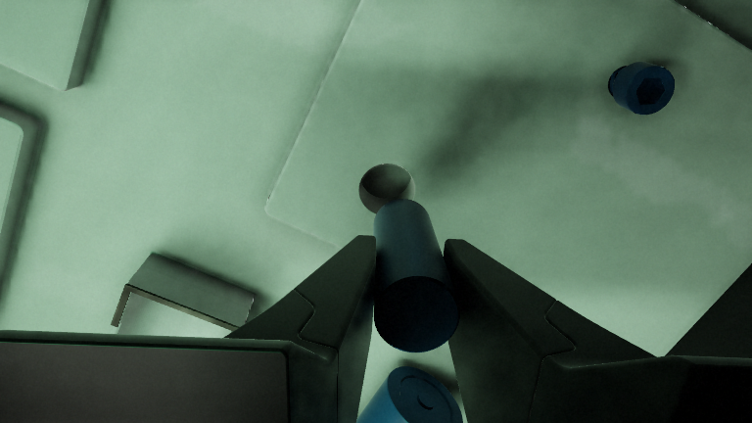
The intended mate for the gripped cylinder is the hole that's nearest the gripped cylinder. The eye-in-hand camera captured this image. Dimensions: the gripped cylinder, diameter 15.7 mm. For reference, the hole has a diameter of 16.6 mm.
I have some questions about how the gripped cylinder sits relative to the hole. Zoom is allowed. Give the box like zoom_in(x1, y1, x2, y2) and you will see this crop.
zoom_in(250, 50, 570, 370)
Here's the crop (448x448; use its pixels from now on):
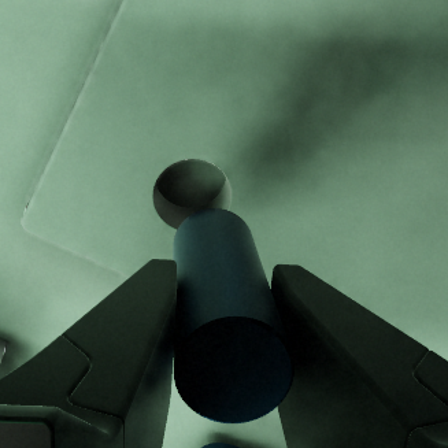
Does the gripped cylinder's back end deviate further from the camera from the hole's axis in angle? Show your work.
If it were straight, the gripped cylinder would be seen about 26° from end-on
It's seen about 20° from end-on
Its back end leans 26 - 20 = 6° nearer to the camera, so its leading end points further from the camera
So: no
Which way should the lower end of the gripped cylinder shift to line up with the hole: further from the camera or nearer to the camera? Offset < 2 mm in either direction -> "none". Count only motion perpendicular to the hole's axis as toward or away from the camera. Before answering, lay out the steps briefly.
Leading end at [213, 245], hole at [192, 196]
Gap along the axis ≈ 17.1 mm
Pushed straight in, it lands at [208, 211]
Its miss has a component of 16.8 px further from the camera
Scale that way ≈ 4.25 px/mm
Offset = 16.8 / 4.25 = 4.0 mm
So: nearer
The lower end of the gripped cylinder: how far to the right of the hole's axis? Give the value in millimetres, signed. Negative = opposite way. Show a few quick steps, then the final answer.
Leading end at [213, 245], hole at [192, 196]
Gap along the axis ≈ 17.1 mm
Pushed straight in, it lands at [208, 211]
Its miss has a component of 14.3 px to the right
Scale that way ≈ 4.61 px/mm
Offset = 14.3 / 4.61 = 3.1 mm
So: +3.1
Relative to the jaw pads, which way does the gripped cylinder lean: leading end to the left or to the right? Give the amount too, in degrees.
0°
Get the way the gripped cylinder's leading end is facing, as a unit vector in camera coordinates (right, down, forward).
[-0.01, -0.31, 0.95]
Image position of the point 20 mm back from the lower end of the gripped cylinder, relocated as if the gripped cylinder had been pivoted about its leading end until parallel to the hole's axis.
[220, 297]
